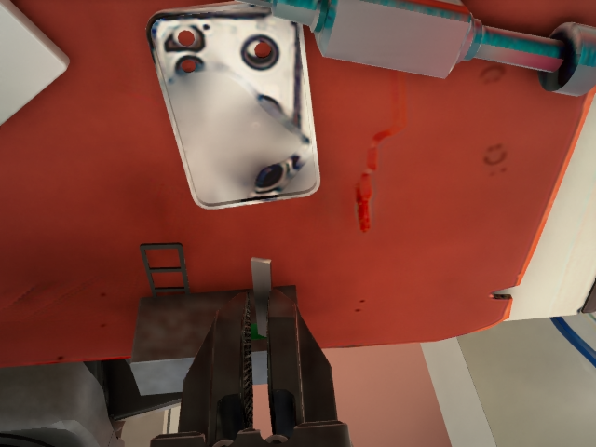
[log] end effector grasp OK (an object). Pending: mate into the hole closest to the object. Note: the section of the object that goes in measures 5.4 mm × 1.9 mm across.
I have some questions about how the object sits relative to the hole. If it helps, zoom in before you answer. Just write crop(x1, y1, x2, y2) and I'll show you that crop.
crop(200, 260, 320, 380)
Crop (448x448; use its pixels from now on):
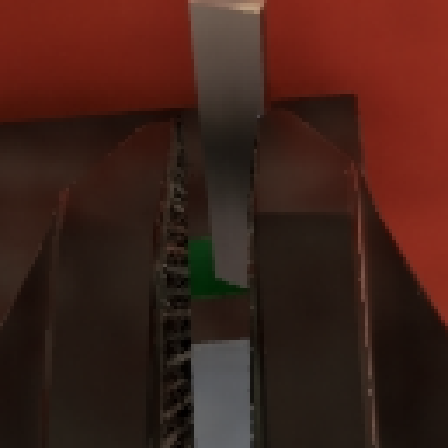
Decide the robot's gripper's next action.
Swing the object's rear end 9 deg closer to the camera, pivoting on its leading end. Twist it 16 deg counterclockwise, as seen from its rear end. Move the object 4 mm left and 5 mm farther from the camera. Then slide it straight in.
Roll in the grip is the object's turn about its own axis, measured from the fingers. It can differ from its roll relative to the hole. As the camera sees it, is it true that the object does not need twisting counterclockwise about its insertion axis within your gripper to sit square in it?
No
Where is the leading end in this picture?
(250, 288)
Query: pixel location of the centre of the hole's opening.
(204, 267)
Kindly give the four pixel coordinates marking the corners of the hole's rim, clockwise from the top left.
(149, 245), (256, 236), (260, 290), (151, 300)
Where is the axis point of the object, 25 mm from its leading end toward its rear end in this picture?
(236, 61)
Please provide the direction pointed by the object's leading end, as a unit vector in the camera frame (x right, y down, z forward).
[0.02, 0.85, 0.52]
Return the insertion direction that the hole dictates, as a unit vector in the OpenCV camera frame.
[0.02, 0.75, 0.66]
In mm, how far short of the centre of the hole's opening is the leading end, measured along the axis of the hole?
2 mm
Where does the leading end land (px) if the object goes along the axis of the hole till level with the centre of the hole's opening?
(252, 305)
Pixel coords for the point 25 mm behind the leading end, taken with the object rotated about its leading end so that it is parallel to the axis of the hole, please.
(234, 94)
